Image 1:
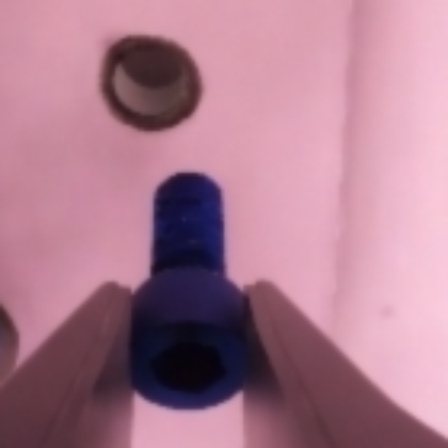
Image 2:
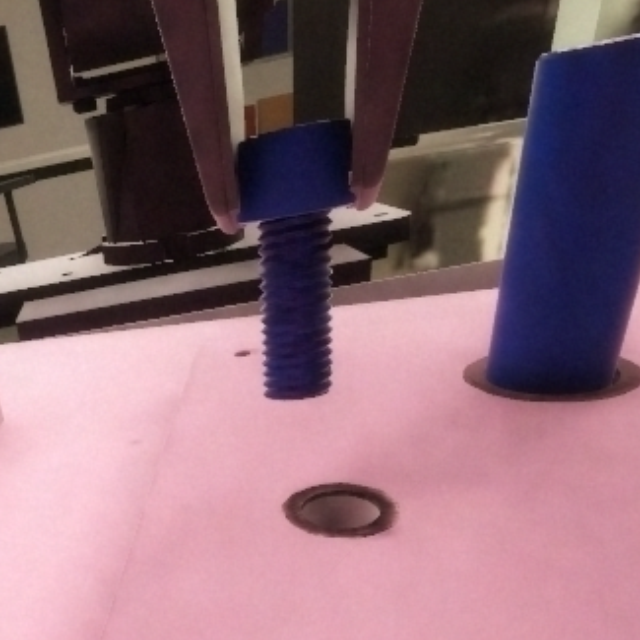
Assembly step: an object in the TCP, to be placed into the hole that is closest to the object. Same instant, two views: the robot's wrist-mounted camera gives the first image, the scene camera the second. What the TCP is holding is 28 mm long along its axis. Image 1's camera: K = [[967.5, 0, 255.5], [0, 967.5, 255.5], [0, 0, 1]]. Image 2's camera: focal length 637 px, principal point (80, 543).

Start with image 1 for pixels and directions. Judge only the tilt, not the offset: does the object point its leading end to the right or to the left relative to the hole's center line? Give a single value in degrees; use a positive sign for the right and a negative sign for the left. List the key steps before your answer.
Leading end at (188, 197)
20 mm back along its center line: (188, 312)
If it were straight, that would be at (183, 289)
The difference has a component of 7.0 px to the right
At about 9.82 px/mm, that's 7.0 / 9.82 = 0.7 mm
Its back end leans asin(0.7 / 20) = 2° that way, so its leading end points to the left
Final answer: -2

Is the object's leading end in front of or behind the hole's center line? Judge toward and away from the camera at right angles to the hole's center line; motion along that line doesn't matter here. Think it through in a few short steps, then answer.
Image 1: leading end at (188, 197), hole at (149, 84)
Image 2: leading end at (297, 393), hole at (340, 508)
Let g be the gap along the axis, d the offset away from image 1's camera, and s the offset to the right in image 1
s ≈ 6.0 mm
In image 1 it looks 12.3 mm out along the axis: 0.37 g + 0.93 d - 0.06 s = 12.3
In image 2 it looks 14.3 mm out along the axis: 0.85 g + 0.52 d + 0.02 s = 14.3
Solving: g = 11.0 mm, d = 9.2 mm
Final answer: behind

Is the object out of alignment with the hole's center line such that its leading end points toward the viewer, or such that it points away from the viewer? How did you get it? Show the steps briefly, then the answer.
Leading end at (188, 197)
20 mm back along its center line: (188, 312)
If it were straight, that would be at (183, 289)
The difference has a component of 23.2 px away from the viewer
At about 8.15 px/mm, that's 23.2 / 8.15 = 2.8 mm
Its back end leans asin(2.8 / 20) = 8° that way, so its leading end points toward the viewer
Final answer: toward
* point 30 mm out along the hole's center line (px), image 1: (131, 198)
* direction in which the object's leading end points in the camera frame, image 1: [-0.05, -0.64, 0.77]
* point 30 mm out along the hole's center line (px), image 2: (352, 237)
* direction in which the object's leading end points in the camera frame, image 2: [0.16, 0.90, 0.41]
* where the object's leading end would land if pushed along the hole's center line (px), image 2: (297, 470)
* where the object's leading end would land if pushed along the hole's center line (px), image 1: (190, 157)

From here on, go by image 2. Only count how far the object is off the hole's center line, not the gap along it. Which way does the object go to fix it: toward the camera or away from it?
Toward the camera, 9.8 mm.

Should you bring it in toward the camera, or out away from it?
In toward the camera
